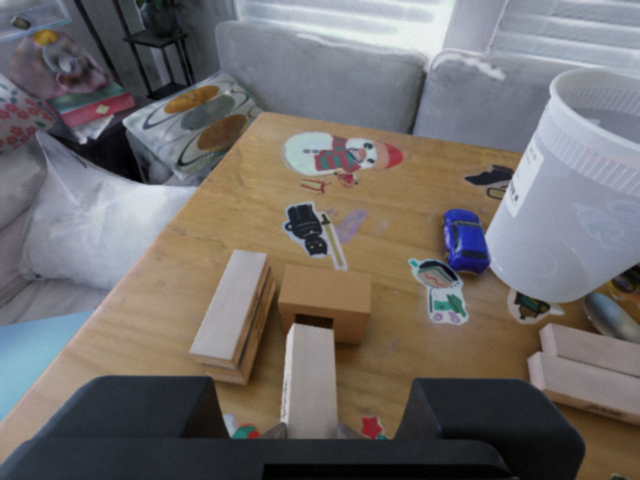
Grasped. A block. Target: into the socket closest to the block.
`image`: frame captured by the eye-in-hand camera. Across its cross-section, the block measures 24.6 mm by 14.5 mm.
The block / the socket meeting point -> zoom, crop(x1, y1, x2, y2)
crop(210, 260, 410, 460)
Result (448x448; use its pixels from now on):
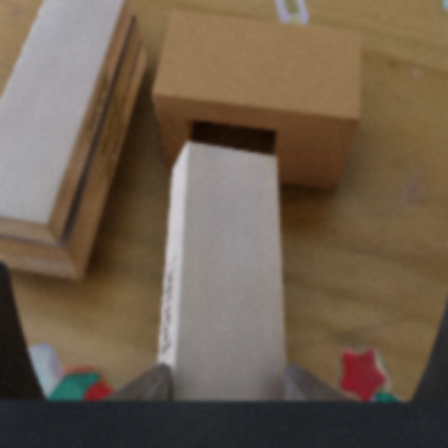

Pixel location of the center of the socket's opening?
(231, 137)

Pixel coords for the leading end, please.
(224, 161)

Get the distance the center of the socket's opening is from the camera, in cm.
20.9 cm

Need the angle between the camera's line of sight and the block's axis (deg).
60°

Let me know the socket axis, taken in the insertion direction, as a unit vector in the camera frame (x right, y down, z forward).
[0.13, -0.75, 0.65]

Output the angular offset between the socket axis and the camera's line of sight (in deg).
64°

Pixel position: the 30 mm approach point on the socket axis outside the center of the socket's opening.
(215, 241)

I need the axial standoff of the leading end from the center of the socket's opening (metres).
0.0139 m

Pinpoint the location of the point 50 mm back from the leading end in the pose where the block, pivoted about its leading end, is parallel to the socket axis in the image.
(190, 379)

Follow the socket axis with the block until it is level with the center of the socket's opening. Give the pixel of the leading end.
(232, 114)

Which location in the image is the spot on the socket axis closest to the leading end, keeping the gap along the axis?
(224, 183)

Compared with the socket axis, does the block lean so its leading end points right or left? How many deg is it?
Left, 7°

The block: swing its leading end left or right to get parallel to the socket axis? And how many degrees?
Right, 7°

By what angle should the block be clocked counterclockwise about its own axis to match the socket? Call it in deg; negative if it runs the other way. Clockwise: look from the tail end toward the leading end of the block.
18

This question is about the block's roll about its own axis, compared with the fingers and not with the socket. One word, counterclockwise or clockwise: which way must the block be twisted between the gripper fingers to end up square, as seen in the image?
counterclockwise

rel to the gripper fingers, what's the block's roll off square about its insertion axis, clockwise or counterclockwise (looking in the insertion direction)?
clockwise

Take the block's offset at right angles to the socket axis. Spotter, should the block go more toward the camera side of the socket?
No

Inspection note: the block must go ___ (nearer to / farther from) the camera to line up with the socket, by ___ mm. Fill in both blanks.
Farther from, 14.1 mm
